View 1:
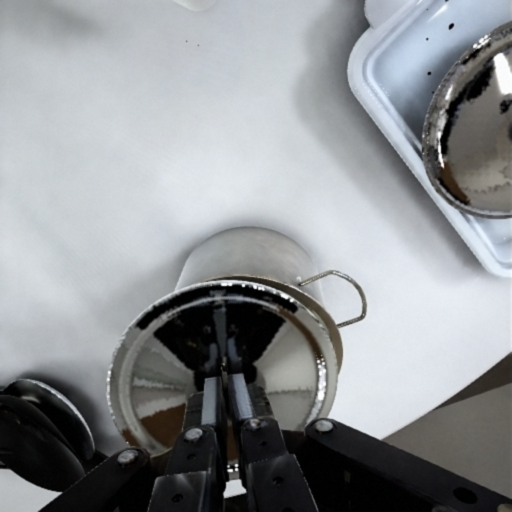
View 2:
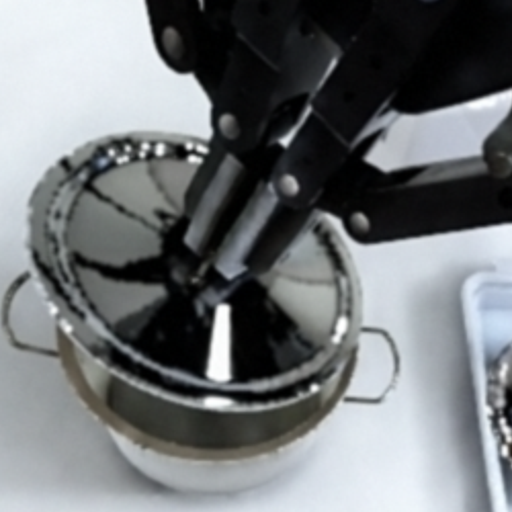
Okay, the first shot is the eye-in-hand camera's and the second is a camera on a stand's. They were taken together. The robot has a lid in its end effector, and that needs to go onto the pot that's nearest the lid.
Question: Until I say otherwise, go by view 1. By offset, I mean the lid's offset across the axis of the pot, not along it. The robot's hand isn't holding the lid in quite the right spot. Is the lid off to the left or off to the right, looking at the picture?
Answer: It's off to the left.
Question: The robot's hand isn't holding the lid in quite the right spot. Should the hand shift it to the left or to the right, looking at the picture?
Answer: It should shift it to the right.
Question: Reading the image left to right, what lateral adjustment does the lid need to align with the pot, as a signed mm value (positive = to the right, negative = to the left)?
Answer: +7 mm
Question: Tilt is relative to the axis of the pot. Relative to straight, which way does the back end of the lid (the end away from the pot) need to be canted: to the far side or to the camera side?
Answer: Far side
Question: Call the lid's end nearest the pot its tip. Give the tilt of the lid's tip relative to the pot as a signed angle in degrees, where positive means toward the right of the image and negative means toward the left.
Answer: -7°
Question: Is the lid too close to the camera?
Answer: Yes.
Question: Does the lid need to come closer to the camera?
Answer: No.
